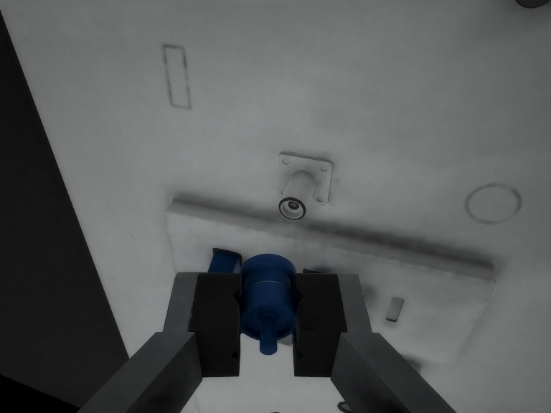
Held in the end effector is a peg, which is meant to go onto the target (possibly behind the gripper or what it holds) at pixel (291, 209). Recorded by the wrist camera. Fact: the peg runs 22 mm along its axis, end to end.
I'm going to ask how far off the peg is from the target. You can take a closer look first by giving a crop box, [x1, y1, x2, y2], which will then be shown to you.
[190, 160, 400, 370]
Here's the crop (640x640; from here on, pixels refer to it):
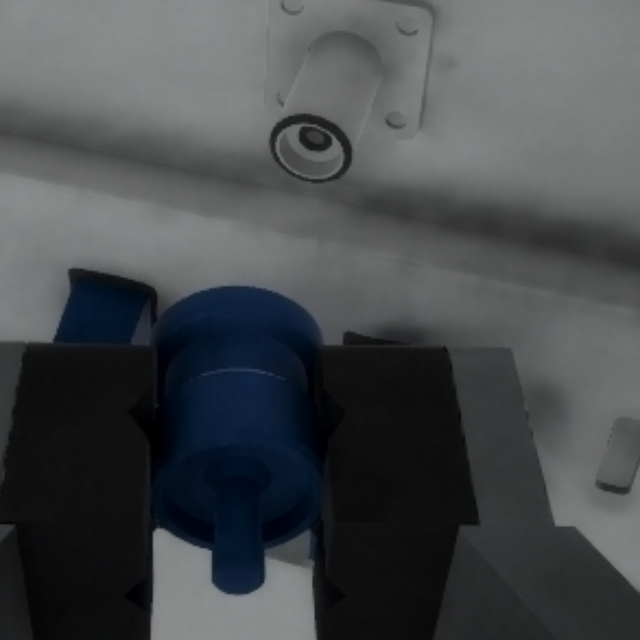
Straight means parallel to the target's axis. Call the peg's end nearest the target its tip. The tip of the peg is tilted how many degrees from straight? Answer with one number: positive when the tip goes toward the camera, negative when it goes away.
-9°
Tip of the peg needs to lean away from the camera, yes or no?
No
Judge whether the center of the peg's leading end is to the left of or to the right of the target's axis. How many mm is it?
0.4 mm right
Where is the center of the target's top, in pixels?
[309, 151]
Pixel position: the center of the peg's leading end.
[235, 348]
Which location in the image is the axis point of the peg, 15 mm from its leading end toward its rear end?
[236, 494]
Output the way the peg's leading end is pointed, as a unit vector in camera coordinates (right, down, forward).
[-0.02, -0.57, 0.82]
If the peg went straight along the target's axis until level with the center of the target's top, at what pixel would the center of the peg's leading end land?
[313, 153]
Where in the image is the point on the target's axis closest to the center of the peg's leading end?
[231, 346]
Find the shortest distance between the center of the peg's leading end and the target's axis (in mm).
0.4
